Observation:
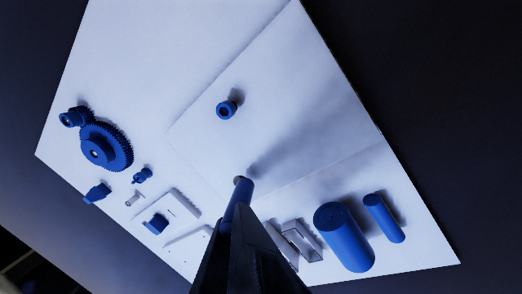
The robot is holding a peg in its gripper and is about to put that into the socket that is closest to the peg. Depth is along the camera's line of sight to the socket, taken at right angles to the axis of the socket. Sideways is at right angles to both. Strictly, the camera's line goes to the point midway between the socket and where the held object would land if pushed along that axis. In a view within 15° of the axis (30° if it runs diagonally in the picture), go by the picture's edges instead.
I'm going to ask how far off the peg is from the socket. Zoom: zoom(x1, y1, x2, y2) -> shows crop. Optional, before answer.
zoom(180, 140, 290, 250)
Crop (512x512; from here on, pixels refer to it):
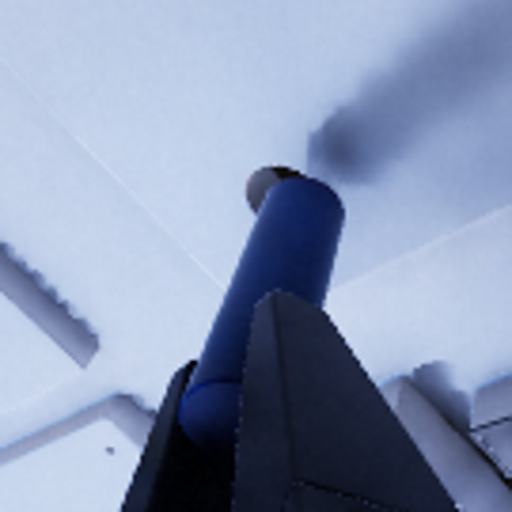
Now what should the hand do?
Tilt the peg's back end 5° left and 7° away from the camera, pivoting on its leading end. Move the peg 5 mm left and 10 mm away from the camera. Then push it straight in.
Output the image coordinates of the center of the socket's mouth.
[283, 199]
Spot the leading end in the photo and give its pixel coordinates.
[304, 210]
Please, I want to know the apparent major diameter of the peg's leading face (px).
84 px
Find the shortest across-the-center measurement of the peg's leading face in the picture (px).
68 px
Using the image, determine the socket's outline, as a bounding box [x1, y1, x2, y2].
[245, 166, 321, 231]
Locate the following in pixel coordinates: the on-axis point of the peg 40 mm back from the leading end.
[252, 373]
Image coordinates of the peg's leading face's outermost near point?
[320, 179]
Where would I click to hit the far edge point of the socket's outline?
[270, 226]
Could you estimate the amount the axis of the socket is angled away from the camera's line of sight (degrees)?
43°
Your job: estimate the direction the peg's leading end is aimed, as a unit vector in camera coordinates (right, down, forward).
[0.11, -0.39, 0.92]
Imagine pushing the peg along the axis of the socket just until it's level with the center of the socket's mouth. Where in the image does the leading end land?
[320, 177]
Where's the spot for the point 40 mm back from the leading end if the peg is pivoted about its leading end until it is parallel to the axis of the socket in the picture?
[221, 382]
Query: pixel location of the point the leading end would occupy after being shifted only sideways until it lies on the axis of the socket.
[265, 233]
